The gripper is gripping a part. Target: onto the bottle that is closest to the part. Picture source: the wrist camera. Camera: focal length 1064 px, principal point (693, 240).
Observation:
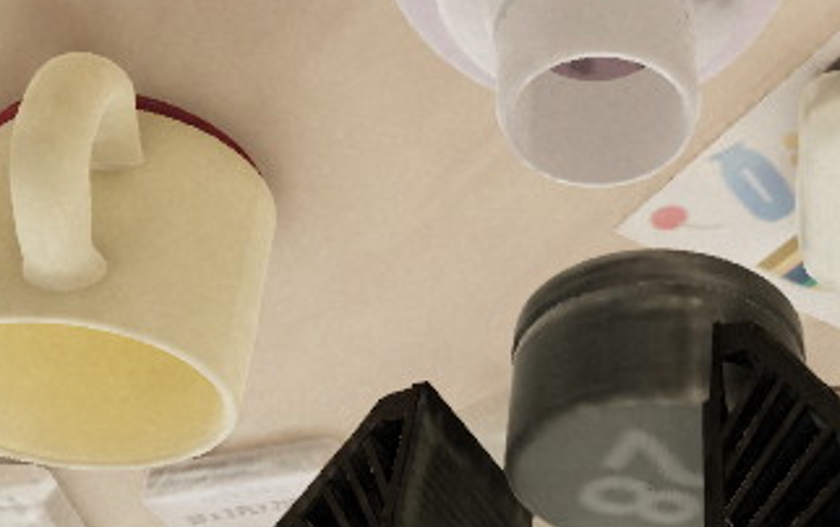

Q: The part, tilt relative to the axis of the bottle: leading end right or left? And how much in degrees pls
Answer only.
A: right, 5°

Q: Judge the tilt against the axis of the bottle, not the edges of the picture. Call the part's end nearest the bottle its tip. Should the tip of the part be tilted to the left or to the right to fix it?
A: The tip should be tilted to the left.

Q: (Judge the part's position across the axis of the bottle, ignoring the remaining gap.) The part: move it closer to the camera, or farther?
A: Closer

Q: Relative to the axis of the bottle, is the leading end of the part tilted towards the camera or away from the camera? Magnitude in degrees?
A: away, 4°

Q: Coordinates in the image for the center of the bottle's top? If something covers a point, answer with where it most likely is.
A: (599, 123)

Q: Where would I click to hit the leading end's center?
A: (659, 341)

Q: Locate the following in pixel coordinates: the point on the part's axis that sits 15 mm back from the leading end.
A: (657, 464)

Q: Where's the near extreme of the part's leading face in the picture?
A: (657, 244)

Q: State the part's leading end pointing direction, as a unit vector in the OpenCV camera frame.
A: [-0.01, -0.74, 0.67]

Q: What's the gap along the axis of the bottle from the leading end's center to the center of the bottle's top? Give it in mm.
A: 31.0 mm

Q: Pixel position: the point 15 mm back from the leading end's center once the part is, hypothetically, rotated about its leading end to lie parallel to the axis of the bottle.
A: (669, 469)
